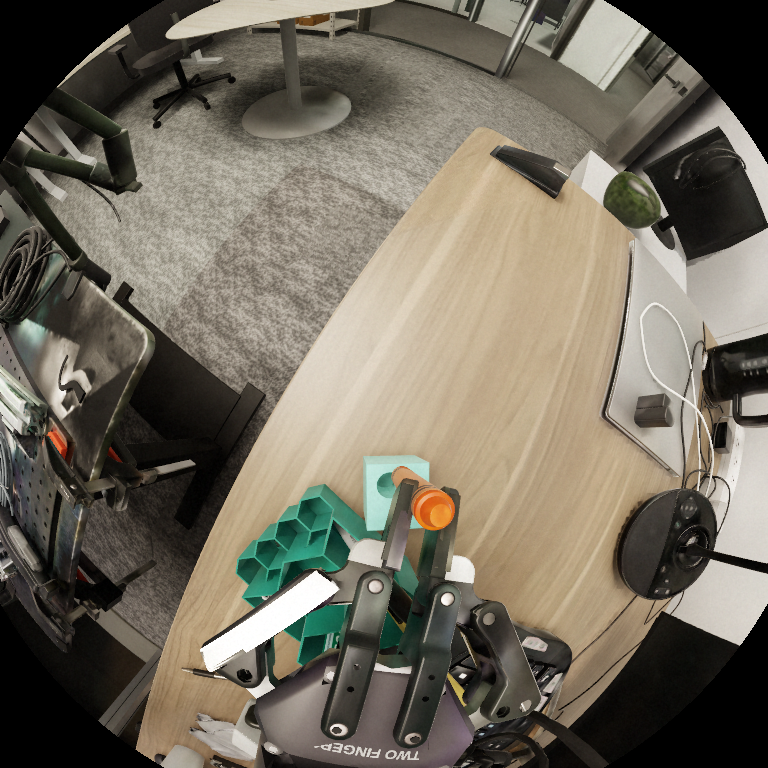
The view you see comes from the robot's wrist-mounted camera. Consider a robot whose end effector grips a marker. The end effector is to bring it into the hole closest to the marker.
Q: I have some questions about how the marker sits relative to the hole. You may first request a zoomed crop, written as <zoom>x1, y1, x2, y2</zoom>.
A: <zoom>360, 420, 460, 520</zoom>
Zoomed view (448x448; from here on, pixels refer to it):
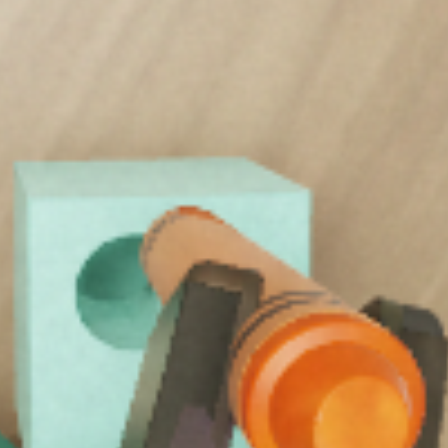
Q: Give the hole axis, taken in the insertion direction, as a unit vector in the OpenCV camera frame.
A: [-0.11, 0.12, 0.99]
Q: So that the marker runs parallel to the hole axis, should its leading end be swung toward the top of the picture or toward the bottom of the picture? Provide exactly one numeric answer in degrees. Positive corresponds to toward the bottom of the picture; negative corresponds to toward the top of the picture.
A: -4
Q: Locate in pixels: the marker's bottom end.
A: (187, 251)
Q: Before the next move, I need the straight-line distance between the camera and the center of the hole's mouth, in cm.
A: 21.8 cm
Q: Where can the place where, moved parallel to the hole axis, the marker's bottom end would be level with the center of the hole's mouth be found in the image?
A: (184, 248)
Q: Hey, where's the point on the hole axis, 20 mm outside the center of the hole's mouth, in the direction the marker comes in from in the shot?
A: (153, 321)
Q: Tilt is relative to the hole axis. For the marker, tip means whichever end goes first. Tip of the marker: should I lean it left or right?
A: Left.
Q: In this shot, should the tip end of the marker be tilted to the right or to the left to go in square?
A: It should be tilted to the left.
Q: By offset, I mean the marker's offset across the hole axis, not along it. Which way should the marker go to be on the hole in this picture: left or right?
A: left
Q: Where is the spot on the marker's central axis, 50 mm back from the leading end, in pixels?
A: (232, 298)
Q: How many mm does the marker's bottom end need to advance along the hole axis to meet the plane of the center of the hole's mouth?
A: Can't tell exactly when looking along the axis: roughly 0 to 21 mm. A side view would settle it.
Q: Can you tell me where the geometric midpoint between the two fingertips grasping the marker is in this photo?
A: (292, 314)
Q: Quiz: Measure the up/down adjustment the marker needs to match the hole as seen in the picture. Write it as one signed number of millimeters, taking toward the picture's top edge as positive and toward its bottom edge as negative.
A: -7.0 mm
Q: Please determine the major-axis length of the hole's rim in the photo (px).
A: 122 px
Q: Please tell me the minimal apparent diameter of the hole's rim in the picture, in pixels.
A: 116 px
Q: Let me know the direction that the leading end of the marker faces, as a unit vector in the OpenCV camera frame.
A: [-0.05, 0.18, 0.98]
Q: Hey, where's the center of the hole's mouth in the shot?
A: (135, 292)
